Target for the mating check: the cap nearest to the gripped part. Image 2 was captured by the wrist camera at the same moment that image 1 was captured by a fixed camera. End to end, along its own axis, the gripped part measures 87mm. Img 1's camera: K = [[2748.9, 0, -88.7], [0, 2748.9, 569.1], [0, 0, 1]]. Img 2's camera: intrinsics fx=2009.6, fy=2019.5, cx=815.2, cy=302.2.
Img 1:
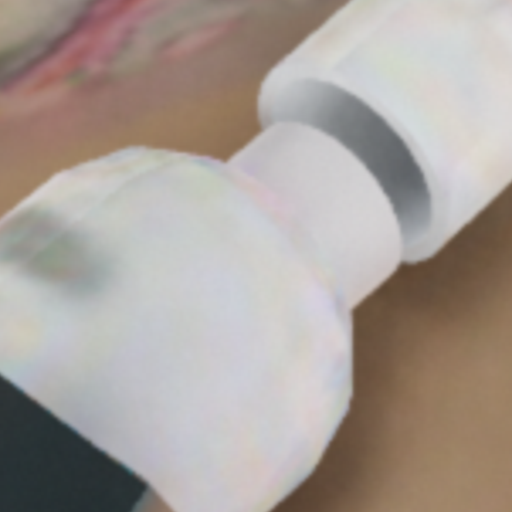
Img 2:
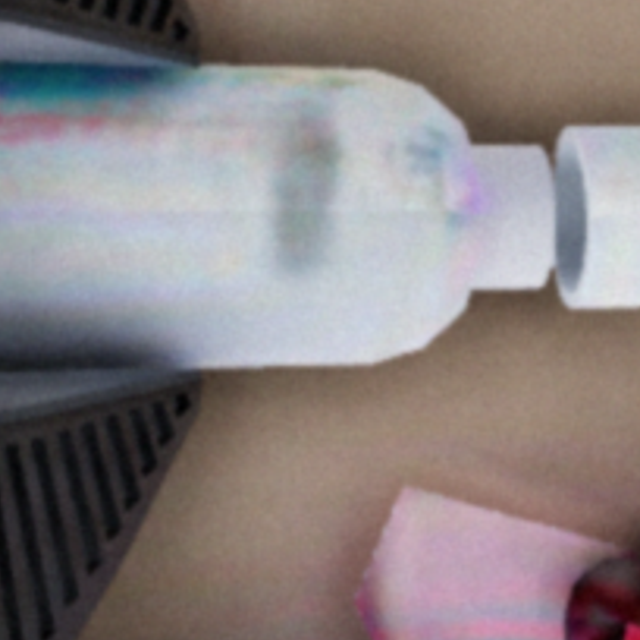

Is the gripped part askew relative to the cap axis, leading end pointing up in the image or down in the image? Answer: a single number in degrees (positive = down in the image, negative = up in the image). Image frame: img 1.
2
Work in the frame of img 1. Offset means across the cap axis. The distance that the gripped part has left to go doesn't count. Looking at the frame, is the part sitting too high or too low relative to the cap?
Too low
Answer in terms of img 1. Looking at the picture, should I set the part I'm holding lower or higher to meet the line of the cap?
higher
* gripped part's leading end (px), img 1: (328, 202)
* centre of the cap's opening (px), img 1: (350, 164)
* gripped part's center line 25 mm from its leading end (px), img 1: (112, 384)
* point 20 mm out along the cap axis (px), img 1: (184, 315)
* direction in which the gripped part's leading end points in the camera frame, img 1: [0.72, -0.61, 0.33]
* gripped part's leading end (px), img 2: (537, 216)
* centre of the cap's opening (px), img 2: (569, 217)
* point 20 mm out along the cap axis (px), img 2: (383, 219)
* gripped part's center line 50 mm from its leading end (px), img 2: (49, 216)
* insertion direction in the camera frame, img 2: [0.94, -0.03, 0.34]
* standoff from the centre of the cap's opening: 3.1 mm
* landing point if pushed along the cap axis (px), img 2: (565, 216)
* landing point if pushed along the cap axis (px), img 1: (353, 179)
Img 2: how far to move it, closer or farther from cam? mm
closer, 1.6 mm
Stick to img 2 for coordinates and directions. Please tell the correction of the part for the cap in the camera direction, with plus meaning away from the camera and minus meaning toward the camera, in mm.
-1.6 mm
